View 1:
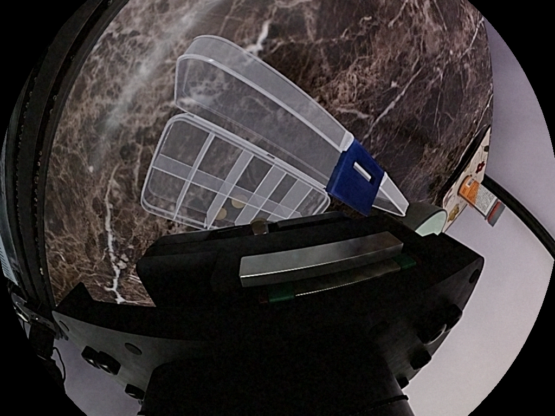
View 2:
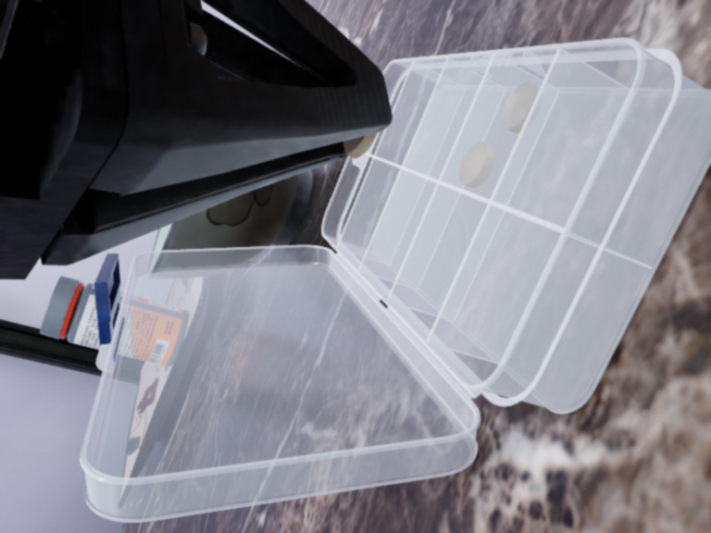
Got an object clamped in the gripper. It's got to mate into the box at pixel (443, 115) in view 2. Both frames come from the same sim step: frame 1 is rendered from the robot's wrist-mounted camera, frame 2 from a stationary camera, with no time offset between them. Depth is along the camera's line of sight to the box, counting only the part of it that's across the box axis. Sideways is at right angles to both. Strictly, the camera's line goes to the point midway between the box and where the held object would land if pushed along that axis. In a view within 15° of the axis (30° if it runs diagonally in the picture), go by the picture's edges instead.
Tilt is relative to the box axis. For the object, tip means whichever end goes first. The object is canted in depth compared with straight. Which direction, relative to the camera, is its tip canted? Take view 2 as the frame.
Away from the camera
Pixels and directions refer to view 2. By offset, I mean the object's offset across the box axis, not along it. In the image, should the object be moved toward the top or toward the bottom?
Top
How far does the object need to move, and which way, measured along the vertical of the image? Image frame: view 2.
13.0 mm toward the top
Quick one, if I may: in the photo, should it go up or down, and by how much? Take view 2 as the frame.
Up, 13.0 mm
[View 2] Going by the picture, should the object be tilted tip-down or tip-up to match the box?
tip-up
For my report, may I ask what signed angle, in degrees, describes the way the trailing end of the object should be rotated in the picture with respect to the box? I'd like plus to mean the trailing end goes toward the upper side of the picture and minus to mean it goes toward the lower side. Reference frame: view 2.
-7°
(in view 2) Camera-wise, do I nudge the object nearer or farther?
nearer
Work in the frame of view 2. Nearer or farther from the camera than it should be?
farther
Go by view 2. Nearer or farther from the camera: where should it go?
nearer
